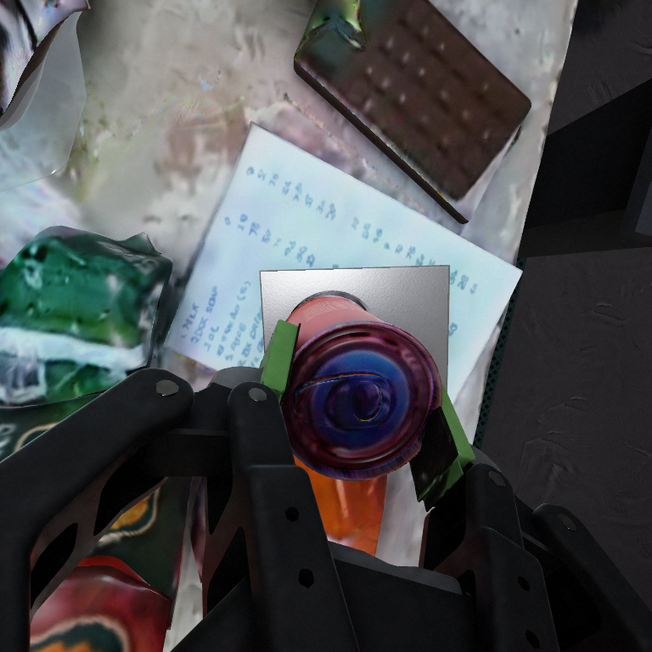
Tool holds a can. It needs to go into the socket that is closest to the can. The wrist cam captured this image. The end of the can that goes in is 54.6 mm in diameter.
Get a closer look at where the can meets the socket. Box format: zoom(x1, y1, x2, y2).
zoom(250, 250, 440, 440)
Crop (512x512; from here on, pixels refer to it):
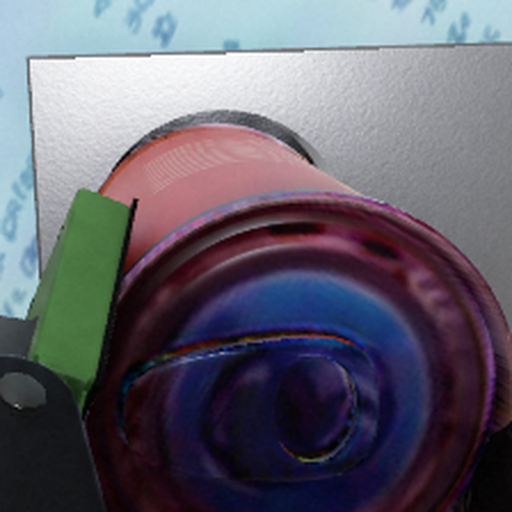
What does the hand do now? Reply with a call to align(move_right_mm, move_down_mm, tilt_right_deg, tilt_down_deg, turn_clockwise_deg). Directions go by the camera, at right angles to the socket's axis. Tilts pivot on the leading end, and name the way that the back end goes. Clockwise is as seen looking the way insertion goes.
align(2.6, -1.7, -1, -2, 0)
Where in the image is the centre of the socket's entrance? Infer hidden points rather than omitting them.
[221, 239]
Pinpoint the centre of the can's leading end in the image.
[212, 252]
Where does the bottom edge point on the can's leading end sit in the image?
[212, 376]
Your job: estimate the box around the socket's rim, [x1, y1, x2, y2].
[91, 110, 348, 364]
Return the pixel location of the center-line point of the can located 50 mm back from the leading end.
[252, 323]
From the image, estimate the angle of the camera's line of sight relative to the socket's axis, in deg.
12°
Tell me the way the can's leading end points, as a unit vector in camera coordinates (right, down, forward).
[-0.12, -0.17, 0.98]
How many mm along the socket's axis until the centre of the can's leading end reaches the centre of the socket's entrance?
Can't tell exactly from nearly end-on: probably 0 to 14 mm. A side view would help.
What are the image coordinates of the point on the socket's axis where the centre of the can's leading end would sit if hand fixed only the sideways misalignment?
[225, 244]
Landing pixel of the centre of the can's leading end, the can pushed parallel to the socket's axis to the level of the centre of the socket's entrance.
[209, 247]
